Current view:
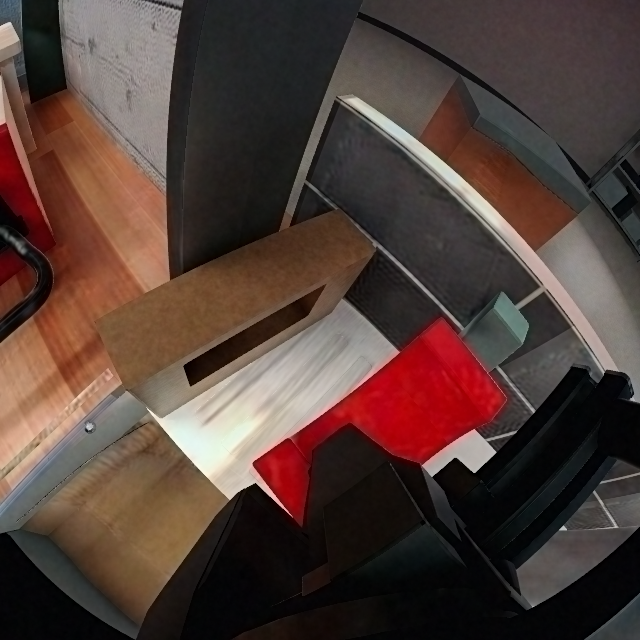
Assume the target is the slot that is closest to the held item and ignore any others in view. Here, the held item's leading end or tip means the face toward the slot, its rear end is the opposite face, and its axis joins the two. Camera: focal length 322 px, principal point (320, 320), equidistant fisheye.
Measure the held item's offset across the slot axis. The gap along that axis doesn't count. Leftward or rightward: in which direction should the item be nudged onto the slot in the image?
Leftward
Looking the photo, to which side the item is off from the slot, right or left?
Right
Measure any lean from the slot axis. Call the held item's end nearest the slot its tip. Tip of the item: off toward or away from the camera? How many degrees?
Away, 4°
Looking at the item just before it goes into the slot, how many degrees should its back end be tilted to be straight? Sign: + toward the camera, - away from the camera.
-4°
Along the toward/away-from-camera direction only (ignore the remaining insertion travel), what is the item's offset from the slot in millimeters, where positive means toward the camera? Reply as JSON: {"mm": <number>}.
{"mm": 32.8}
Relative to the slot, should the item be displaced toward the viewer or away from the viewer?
Away from the viewer
